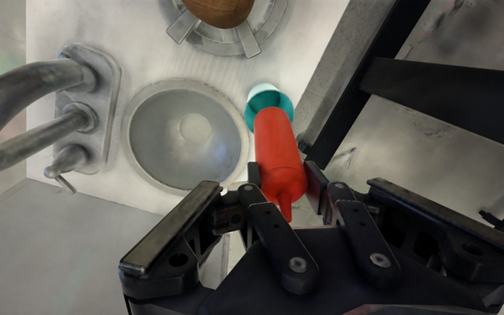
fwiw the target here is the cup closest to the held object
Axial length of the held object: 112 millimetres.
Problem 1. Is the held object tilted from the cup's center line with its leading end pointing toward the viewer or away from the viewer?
Toward

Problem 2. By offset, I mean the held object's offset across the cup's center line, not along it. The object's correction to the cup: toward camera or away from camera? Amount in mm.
Toward camera, 6 mm.

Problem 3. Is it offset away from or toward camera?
Away

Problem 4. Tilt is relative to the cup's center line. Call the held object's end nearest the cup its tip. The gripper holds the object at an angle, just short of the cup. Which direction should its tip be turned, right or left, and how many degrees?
Left, 5 degrees

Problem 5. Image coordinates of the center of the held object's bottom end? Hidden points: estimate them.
(271, 122)

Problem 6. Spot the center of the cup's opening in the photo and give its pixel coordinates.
(269, 115)

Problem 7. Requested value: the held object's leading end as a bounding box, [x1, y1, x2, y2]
[253, 106, 289, 137]

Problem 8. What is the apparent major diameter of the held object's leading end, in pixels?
36 px

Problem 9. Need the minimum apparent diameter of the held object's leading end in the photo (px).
30 px

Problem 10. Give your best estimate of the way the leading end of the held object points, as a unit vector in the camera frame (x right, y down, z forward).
[-0.02, -0.63, 0.77]

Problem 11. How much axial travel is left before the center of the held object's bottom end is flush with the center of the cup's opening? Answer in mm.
Can't tell exactly from this far: about 0 to 18 mm. A closer look would settle it.

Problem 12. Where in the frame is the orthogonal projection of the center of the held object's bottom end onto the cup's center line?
(269, 116)

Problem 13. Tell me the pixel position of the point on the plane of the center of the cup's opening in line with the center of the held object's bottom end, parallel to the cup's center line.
(270, 121)

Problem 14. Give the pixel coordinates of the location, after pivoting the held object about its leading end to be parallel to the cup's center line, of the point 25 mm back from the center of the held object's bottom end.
(274, 131)
